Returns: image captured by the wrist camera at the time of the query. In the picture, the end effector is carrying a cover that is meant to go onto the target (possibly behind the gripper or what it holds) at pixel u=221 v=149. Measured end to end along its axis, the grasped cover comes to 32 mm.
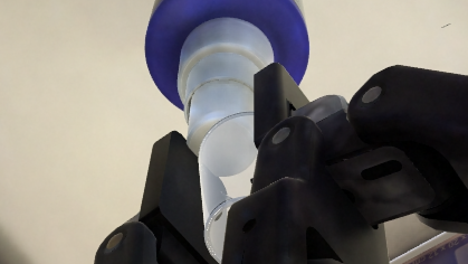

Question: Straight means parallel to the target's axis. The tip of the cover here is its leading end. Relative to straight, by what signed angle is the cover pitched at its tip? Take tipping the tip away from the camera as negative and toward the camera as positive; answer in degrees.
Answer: -4.5°
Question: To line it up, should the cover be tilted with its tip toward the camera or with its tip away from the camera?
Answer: Tilt it 4.5° with its tip toward the camera.
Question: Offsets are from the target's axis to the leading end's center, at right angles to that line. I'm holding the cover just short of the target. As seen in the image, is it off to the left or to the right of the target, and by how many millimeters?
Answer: To the right, 7.4 mm
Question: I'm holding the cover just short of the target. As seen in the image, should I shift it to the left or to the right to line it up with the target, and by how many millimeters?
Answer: To the left, 7.4 mm
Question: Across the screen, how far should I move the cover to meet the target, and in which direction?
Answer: 7.4 mm to the left
